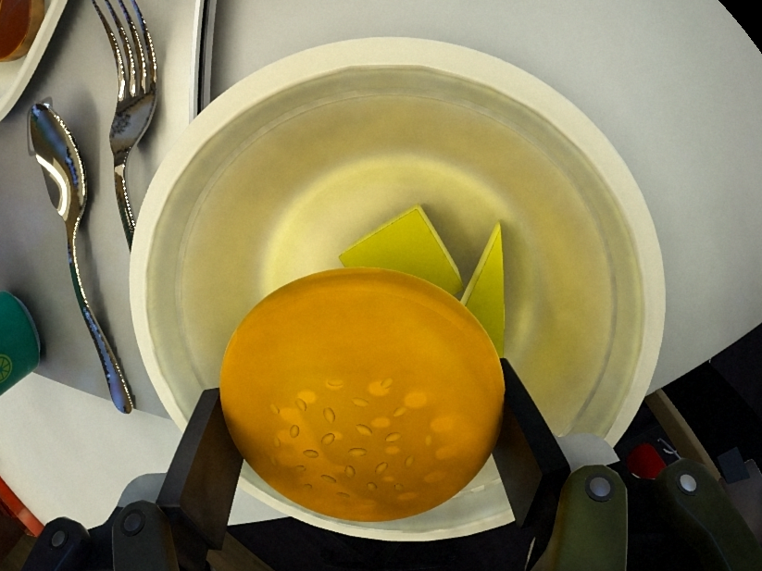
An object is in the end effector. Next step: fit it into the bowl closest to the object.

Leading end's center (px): (358, 404)
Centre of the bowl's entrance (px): (374, 374)
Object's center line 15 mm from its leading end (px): (347, 440)
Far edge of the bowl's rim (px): (330, 521)
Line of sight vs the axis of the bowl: 33 degrees
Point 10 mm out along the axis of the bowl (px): (368, 398)
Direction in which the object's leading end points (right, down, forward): [0.20, -0.38, 0.90]
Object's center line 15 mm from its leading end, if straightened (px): (346, 445)
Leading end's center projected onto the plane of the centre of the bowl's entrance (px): (362, 393)
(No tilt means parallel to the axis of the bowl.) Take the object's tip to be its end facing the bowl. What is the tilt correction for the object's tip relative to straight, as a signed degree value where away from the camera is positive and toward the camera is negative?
-6°
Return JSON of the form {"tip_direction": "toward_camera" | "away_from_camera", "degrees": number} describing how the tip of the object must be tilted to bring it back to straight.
{"tip_direction": "toward_camera", "degrees": 6}
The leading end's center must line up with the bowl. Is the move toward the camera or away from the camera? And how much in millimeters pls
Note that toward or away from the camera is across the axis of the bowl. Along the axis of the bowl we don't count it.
Toward, 6.6 mm
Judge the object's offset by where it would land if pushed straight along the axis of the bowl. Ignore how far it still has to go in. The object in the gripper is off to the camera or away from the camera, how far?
Away from the camera, 6.6 mm.
